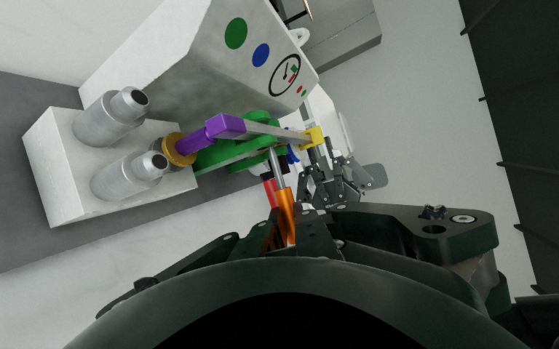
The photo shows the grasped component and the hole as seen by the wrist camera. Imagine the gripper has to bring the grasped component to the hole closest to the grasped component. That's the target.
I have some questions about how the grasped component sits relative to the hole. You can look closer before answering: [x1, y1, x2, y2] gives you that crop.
[210, 120, 310, 220]
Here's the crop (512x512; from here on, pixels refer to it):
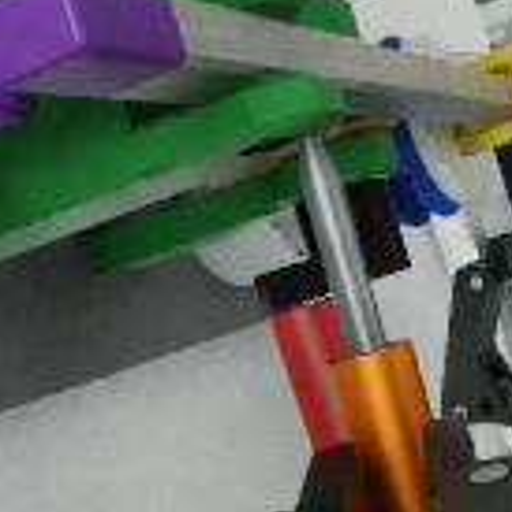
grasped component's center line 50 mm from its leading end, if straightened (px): (406, 456)
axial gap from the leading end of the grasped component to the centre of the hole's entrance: 1 mm
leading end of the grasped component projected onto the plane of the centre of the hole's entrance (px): (306, 132)
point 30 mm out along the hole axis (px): (326, 333)
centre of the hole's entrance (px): (268, 145)
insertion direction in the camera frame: [-0.29, -0.96, 0.00]
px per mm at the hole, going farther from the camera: 1.0
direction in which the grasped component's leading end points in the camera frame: [-0.27, -0.96, -0.01]

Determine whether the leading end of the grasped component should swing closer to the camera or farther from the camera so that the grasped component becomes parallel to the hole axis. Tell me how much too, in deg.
farther, 1°

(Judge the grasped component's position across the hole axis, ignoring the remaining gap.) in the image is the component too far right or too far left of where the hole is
too far right

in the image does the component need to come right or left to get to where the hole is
left
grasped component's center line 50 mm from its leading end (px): (400, 458)
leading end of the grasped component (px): (308, 139)

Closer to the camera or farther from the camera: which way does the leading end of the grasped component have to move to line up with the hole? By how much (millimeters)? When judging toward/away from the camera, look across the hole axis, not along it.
Can't tell exactly from this view: probably between 4 mm closer and 12 mm farther. A closer look or another angle would help.
